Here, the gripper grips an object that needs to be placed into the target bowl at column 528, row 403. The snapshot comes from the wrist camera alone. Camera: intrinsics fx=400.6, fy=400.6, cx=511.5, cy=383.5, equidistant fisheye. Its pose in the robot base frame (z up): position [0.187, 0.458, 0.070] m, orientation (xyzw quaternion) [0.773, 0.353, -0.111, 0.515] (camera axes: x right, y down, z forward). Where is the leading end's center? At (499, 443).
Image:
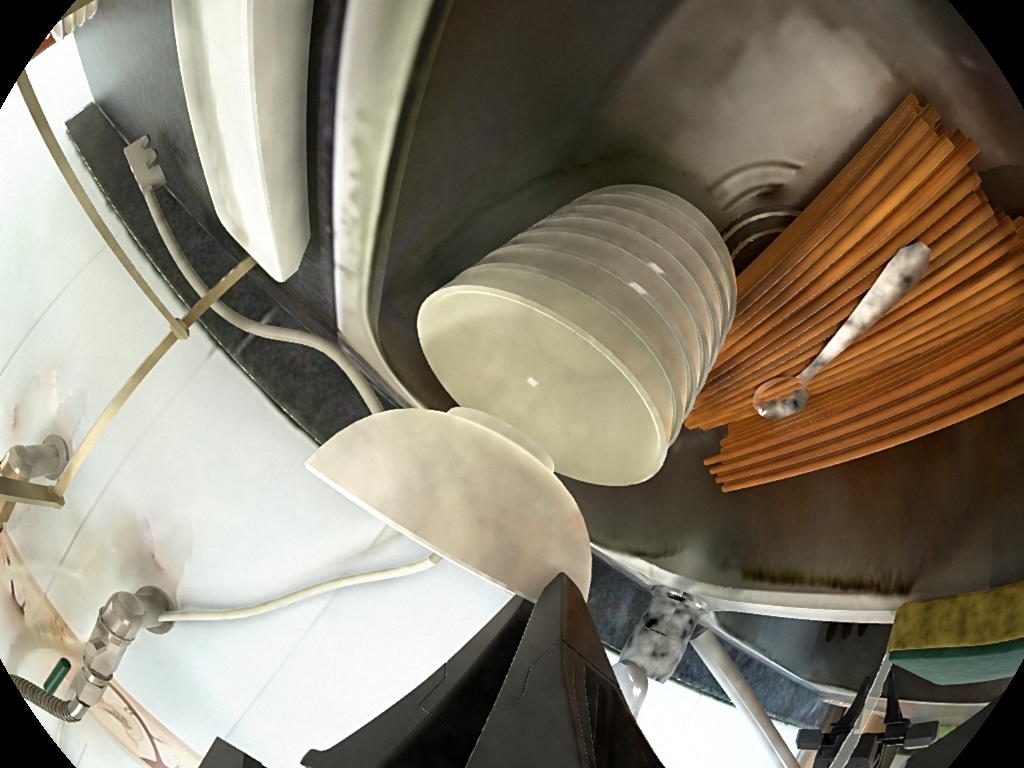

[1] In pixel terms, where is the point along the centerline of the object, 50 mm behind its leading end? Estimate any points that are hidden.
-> (437, 551)
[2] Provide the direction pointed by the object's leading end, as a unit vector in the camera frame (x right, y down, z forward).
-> [0.46, -0.77, 0.45]
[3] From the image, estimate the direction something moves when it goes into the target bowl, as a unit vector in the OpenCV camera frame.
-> [0.54, -0.72, 0.45]
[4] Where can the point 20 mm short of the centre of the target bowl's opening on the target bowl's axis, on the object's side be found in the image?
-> (501, 442)
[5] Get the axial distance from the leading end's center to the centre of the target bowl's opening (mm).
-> 17.8 mm
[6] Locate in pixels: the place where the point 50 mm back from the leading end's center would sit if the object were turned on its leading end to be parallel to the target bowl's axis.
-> (427, 544)
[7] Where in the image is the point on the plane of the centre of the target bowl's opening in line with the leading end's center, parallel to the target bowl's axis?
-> (522, 411)
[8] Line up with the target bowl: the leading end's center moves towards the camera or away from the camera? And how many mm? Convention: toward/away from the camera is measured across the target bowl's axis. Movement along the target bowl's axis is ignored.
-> towards, 9.7 mm
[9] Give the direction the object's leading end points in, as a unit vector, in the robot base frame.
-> [-0.09, -0.02, -1.00]
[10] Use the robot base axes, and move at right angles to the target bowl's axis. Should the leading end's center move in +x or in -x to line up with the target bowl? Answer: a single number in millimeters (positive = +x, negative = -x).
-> -2.4
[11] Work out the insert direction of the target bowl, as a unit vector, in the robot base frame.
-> [0.00, 0.00, -1.00]
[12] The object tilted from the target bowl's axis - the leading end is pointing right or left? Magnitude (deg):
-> left, 5°
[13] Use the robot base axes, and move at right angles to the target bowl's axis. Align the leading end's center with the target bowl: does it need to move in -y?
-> no
